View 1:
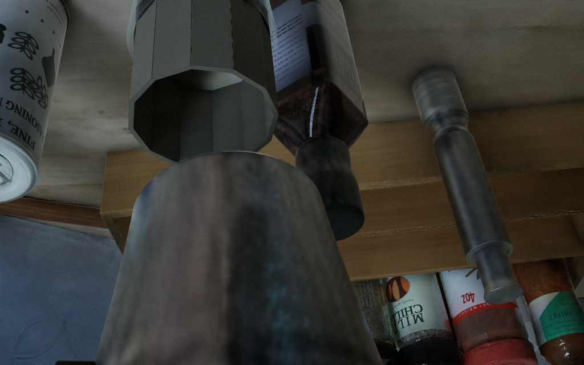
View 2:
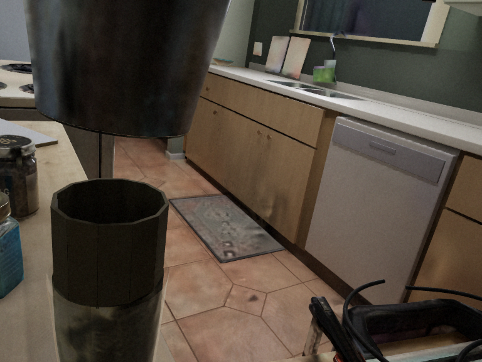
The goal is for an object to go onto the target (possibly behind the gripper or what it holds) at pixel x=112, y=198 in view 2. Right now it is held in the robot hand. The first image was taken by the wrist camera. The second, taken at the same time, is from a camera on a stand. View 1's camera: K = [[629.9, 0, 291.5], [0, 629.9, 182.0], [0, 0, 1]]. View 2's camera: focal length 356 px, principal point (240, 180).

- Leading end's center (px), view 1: (229, 217)
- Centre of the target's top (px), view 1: (203, 122)
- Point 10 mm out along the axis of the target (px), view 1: (203, 148)
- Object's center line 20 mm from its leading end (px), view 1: (232, 284)
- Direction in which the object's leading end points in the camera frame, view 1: [-0.10, -0.74, 0.67]
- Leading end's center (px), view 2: (118, 117)
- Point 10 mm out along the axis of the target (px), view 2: (113, 174)
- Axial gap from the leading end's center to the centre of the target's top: 33.2 mm
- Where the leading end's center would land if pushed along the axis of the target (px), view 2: (115, 205)
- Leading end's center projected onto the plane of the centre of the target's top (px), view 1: (225, 122)
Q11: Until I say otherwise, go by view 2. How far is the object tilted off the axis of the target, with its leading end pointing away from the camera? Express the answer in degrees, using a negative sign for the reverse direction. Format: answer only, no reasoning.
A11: -1
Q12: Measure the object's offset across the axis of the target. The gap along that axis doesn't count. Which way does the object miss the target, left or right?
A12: right
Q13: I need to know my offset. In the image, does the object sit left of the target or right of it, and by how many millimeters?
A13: Right of it, 1.1 mm
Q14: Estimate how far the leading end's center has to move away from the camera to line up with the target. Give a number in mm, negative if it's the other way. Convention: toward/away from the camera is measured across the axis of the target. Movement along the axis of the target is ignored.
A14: 6.1
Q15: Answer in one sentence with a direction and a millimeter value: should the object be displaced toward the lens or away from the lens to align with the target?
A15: It should be displaced 6.1 mm away from the lens.
